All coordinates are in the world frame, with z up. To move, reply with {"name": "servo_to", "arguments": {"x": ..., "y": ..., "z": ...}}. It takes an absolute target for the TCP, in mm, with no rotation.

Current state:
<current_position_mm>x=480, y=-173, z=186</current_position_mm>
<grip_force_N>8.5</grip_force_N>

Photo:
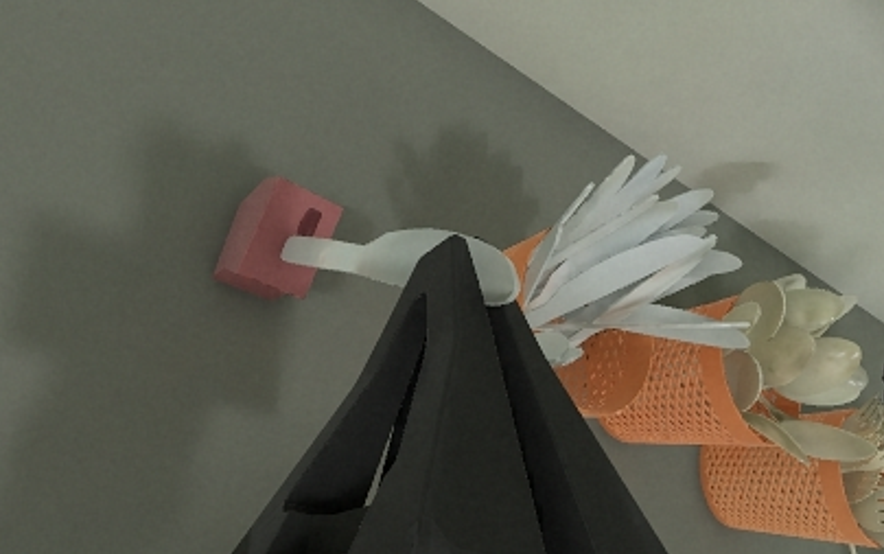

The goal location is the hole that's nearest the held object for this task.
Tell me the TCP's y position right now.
-173 mm
